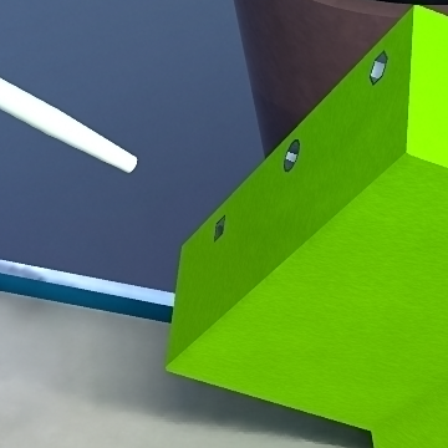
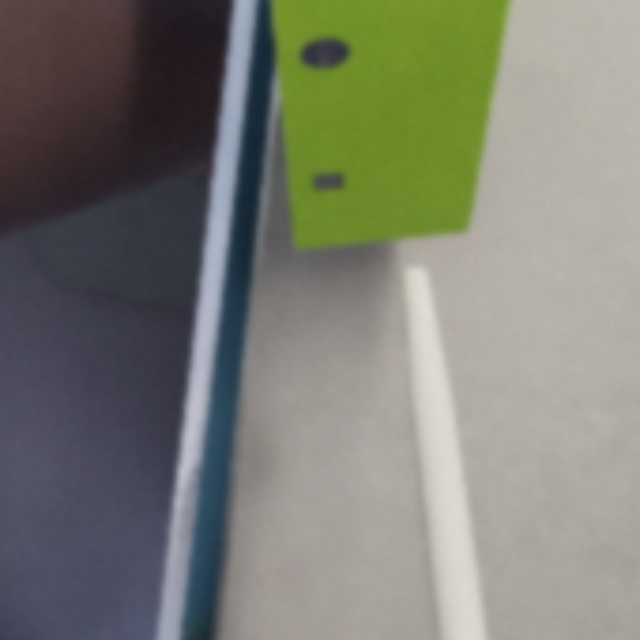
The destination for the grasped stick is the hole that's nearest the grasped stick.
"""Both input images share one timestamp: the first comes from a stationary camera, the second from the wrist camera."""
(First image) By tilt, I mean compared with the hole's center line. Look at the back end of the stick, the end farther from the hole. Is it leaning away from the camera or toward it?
Toward it
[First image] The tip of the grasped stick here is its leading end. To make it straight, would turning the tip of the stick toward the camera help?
Yes
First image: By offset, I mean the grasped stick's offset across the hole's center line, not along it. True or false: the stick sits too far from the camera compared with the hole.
True
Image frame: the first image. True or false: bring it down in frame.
False
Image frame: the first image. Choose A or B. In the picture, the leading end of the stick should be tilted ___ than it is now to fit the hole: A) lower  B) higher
B
